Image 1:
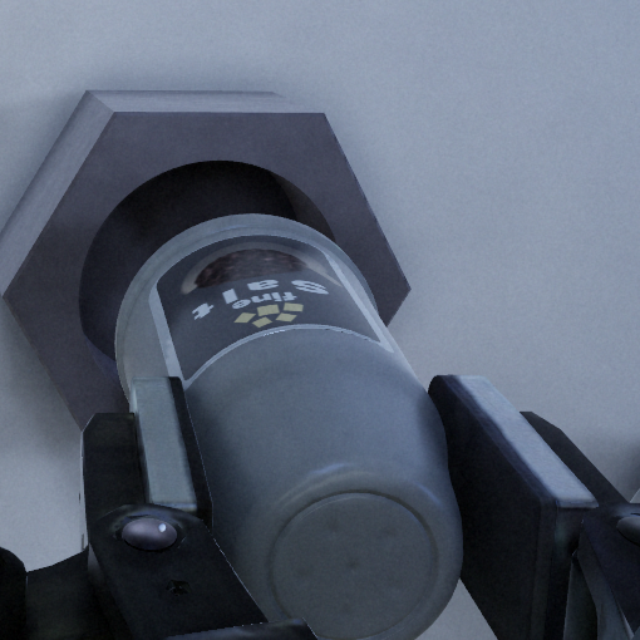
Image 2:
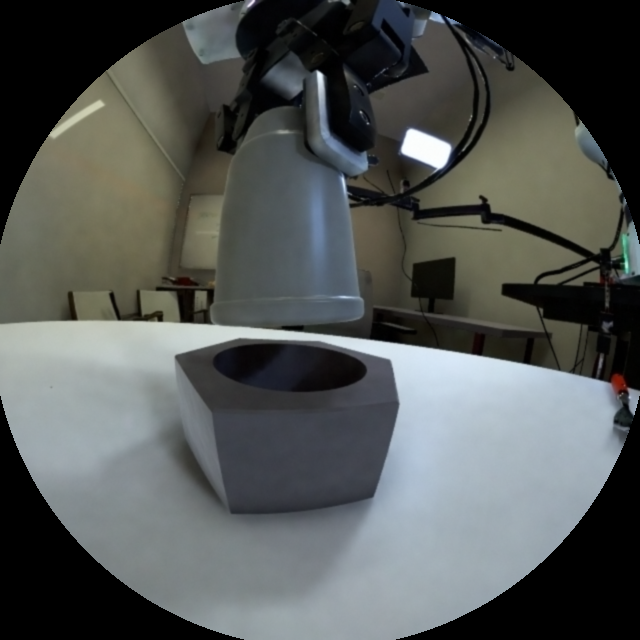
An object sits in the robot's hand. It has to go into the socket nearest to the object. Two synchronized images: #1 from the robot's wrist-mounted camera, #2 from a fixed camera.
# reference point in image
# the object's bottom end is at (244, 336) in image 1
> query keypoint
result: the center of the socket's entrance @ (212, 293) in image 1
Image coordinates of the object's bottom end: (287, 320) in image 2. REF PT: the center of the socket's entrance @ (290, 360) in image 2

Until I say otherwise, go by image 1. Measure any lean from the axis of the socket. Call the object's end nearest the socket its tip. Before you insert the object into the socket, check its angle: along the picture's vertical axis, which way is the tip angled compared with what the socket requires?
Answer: Up
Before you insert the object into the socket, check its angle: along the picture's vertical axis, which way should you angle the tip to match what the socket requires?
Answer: Down
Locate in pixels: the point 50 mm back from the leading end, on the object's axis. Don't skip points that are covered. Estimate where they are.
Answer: (309, 478)
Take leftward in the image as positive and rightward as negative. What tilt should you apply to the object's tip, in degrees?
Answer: 6.4°
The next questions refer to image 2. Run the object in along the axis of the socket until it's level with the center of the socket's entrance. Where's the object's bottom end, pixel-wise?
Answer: (285, 363)
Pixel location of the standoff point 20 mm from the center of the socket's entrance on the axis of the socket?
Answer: (294, 298)
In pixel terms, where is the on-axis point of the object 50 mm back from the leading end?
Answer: (285, 170)
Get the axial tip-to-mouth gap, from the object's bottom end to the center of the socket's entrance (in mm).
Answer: 14 mm
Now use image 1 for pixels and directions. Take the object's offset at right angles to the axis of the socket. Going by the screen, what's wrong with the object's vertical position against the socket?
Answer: It's low
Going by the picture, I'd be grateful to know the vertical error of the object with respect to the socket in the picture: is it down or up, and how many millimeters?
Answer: Down, 4 mm
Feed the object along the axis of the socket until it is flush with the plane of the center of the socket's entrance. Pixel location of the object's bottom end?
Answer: (223, 312)
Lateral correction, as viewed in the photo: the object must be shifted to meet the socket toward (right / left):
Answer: Left
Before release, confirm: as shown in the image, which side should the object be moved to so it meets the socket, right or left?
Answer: Left
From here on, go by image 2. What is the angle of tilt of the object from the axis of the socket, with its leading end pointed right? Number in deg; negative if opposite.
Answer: 6.4
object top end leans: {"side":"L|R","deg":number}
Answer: {"side":"L","deg":6.4}
